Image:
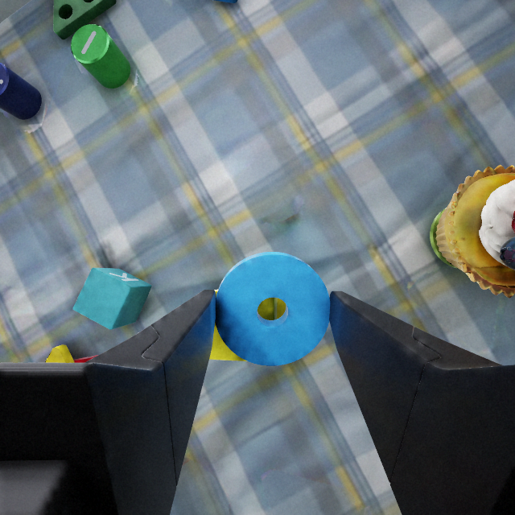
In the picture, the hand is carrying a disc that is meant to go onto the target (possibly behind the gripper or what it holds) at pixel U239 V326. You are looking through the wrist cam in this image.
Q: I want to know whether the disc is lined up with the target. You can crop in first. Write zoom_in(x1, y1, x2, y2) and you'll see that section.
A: zoom_in(180, 180, 400, 400)
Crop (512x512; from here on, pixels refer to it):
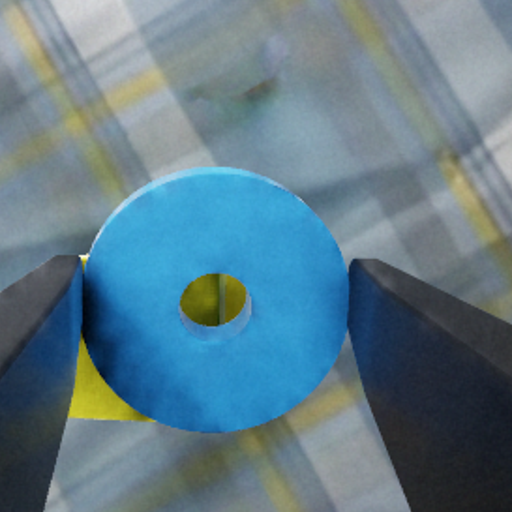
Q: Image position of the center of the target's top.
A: (138, 340)
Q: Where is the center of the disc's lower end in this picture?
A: (212, 292)
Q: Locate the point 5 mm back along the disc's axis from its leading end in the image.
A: (214, 302)
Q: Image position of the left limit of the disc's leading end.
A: (83, 297)
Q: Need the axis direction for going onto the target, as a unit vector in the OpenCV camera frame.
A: [0.11, 0.06, 0.99]
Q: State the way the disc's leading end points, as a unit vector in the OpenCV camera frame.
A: [-0.03, -0.18, 0.98]
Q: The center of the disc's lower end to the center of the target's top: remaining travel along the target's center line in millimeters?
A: Unclear from nearly end-on: roughly 0 to 14 mm. A look from the side would help.
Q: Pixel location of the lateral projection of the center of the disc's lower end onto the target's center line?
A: (129, 349)
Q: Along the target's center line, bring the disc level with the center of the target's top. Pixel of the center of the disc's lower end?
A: (215, 287)
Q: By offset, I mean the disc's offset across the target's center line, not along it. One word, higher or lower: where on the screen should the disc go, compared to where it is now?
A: lower
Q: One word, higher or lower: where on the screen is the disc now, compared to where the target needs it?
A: higher
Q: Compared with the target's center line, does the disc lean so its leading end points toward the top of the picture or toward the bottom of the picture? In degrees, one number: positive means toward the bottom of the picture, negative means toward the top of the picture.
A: -14
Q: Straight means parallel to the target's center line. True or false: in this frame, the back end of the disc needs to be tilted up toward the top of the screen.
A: True
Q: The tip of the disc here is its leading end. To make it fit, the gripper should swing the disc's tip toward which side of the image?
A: Right
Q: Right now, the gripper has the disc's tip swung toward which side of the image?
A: Left
